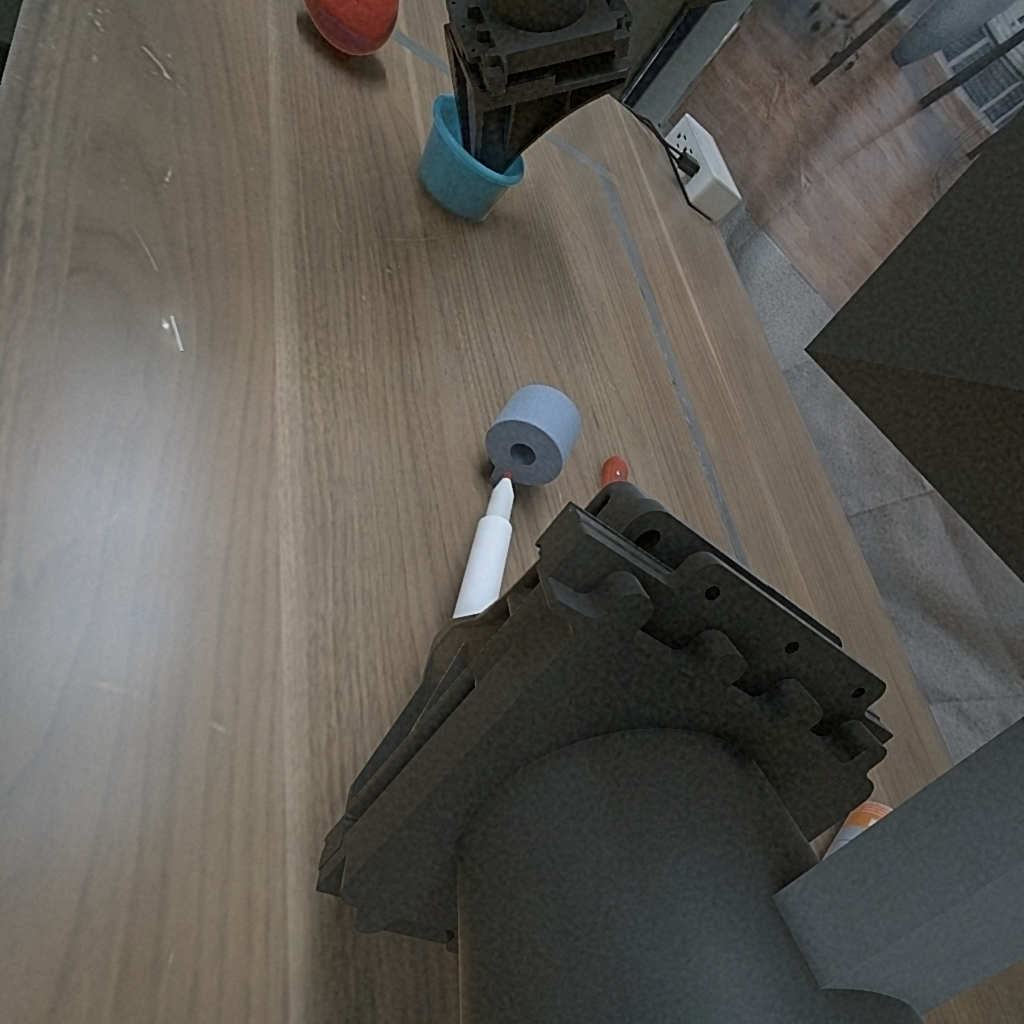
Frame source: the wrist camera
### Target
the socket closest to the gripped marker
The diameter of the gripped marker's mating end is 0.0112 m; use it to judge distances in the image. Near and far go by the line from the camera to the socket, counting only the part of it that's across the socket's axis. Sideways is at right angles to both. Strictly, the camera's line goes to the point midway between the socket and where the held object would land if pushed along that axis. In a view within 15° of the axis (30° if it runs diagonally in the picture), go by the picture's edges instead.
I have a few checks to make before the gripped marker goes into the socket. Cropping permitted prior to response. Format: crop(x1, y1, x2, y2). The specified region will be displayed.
crop(440, 420, 550, 530)
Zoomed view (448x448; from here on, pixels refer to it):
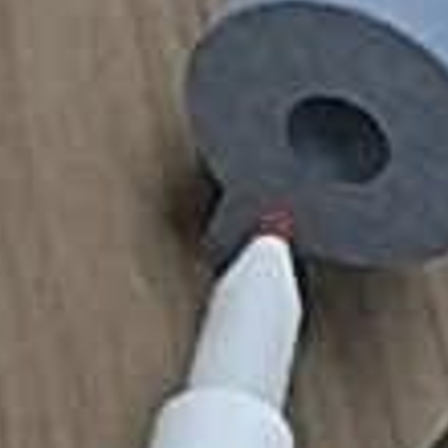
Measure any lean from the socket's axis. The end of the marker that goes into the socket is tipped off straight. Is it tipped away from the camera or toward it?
away
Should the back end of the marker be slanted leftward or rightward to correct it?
It should be slanted leftward.
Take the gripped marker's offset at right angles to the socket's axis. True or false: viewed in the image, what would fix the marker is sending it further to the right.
True
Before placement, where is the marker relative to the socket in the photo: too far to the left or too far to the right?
It's too far to the left.
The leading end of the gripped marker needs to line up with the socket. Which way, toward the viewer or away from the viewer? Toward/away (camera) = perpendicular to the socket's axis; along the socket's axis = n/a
toward
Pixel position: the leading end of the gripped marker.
[277, 213]
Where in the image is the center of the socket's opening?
[337, 140]
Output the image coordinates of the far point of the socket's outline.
[317, 174]
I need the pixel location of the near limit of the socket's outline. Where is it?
[358, 105]
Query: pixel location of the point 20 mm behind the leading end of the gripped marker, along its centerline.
[251, 323]
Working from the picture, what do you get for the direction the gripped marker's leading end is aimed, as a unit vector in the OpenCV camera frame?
[0.15, -0.71, 0.68]
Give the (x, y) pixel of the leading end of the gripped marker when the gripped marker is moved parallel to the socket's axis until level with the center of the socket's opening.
[315, 150]
